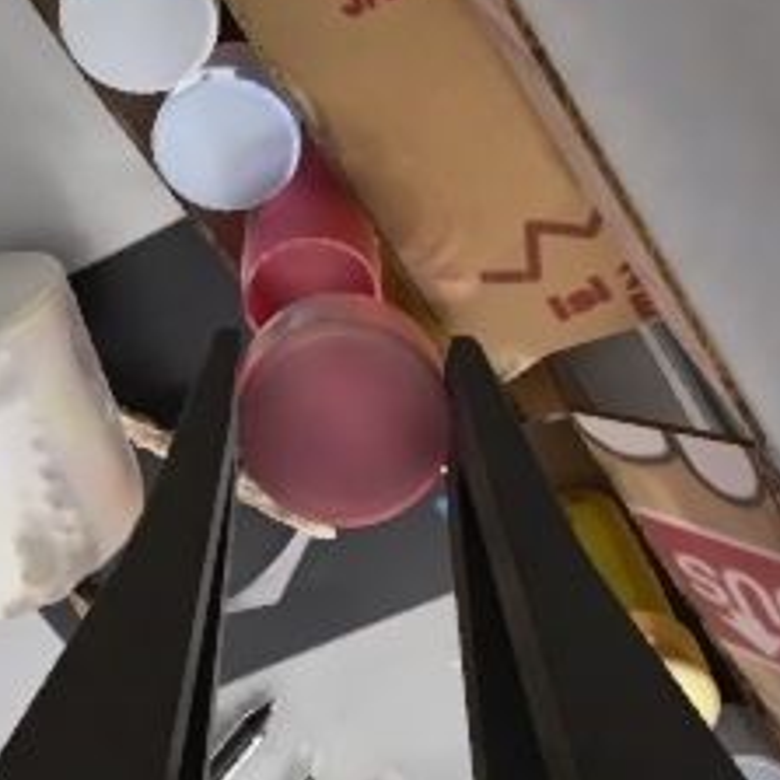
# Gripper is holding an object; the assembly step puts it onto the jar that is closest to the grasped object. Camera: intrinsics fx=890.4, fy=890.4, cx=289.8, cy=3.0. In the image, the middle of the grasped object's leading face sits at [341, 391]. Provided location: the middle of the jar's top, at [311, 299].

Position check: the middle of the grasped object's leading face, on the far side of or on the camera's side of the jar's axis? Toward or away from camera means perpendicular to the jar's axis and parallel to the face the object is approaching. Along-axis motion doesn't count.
Camera's side
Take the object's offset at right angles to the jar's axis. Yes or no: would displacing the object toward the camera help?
No
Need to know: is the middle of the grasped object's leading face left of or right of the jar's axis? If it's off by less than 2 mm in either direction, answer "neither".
Right
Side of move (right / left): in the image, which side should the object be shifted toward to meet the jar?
Left
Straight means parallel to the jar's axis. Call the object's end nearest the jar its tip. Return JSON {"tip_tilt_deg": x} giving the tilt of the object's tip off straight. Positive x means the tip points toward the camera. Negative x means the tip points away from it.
{"tip_tilt_deg": -11}
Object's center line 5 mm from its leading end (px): [342, 409]
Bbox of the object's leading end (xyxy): [238, 291, 445, 488]
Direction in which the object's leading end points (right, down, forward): [0.02, -0.09, 1.00]
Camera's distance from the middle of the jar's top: 16.8 cm
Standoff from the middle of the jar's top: 0.0282 m
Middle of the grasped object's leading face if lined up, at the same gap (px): [316, 413]
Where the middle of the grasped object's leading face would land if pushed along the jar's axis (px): [332, 280]
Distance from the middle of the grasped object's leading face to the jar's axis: 0.0054 m
